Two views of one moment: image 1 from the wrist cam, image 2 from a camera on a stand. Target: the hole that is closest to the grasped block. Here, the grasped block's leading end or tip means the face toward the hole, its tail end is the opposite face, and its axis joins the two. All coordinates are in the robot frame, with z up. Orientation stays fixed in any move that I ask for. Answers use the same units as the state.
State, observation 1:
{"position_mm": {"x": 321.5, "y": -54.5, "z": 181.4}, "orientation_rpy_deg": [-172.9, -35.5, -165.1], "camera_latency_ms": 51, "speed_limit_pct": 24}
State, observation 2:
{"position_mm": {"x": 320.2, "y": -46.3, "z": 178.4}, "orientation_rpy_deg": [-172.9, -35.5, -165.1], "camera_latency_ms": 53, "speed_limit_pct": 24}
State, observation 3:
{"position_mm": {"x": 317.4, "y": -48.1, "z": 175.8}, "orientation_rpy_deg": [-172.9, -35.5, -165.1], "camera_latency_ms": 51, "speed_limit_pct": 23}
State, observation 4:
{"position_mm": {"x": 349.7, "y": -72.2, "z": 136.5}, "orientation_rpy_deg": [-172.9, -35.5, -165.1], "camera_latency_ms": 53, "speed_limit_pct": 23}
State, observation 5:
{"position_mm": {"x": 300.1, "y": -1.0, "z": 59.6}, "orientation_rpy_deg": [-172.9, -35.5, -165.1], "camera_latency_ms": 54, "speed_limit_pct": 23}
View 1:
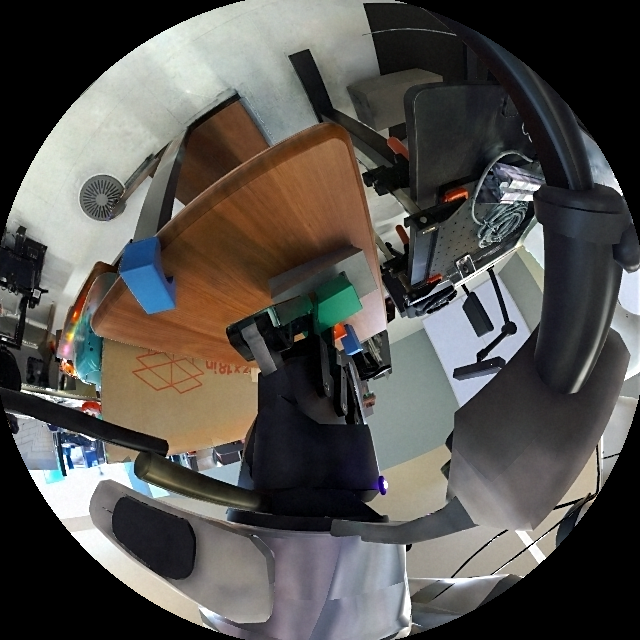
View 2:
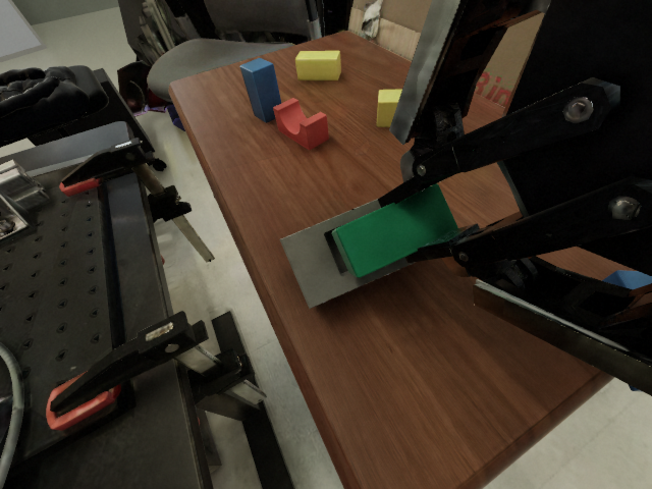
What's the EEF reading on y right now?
-1.0 mm
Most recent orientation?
[-172.9, -35.5, -165.1]
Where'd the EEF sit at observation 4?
{"x": 349.7, "y": -72.2, "z": 136.5}
